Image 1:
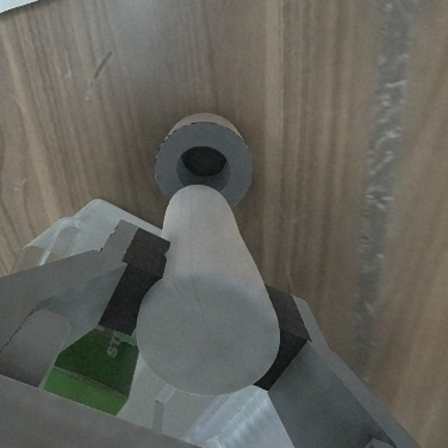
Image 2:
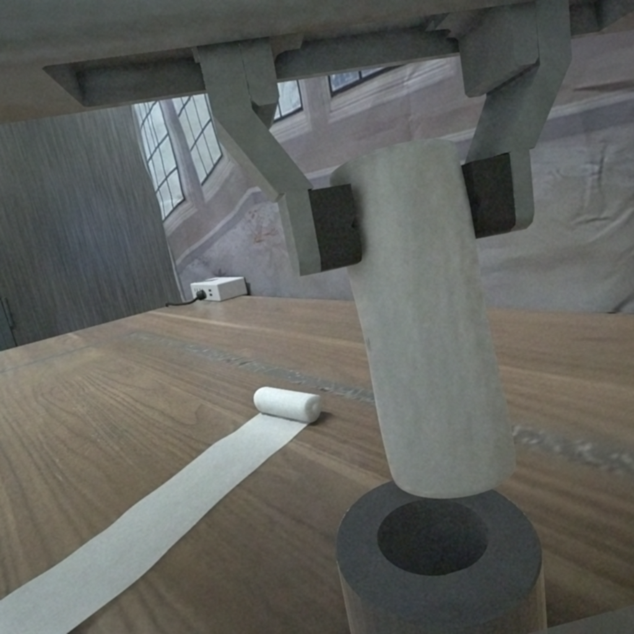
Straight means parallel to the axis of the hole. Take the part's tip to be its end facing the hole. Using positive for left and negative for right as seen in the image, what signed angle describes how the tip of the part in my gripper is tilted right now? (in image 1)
3°

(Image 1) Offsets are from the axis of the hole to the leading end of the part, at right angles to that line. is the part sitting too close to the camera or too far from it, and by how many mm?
too far from the camera, 12.3 mm

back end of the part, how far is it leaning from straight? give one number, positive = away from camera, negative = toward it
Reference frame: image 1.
-8°

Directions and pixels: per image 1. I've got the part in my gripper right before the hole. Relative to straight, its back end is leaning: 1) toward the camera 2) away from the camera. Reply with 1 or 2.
1

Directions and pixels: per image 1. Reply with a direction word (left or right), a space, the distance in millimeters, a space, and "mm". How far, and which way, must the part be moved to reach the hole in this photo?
right 1.6 mm
